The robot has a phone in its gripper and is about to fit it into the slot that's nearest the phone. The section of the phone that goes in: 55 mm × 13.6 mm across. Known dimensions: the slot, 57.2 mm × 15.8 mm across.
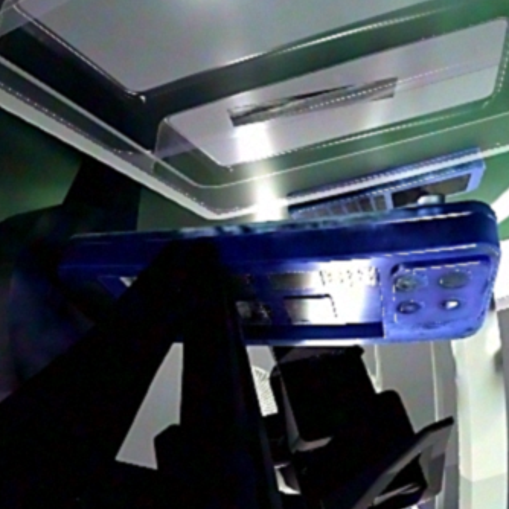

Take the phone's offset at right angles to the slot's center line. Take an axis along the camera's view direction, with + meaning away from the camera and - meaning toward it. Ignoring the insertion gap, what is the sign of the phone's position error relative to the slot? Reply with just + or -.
-
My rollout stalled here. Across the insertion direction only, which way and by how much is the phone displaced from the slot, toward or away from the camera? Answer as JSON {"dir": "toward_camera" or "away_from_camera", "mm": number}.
{"dir": "toward_camera", "mm": 2.3}
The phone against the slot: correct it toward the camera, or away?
away
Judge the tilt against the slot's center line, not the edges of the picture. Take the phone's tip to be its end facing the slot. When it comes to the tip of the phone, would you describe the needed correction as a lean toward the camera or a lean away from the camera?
Toward
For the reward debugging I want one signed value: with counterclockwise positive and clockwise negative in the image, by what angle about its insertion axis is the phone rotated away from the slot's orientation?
2°
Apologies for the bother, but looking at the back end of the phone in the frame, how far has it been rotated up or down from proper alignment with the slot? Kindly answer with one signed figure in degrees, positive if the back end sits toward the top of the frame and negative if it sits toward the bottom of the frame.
-6°
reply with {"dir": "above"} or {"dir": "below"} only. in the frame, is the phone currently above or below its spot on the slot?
{"dir": "above"}
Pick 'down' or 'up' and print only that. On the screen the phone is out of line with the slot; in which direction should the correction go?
down
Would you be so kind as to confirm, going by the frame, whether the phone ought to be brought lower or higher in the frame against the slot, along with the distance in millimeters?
Lower, 11.4 mm
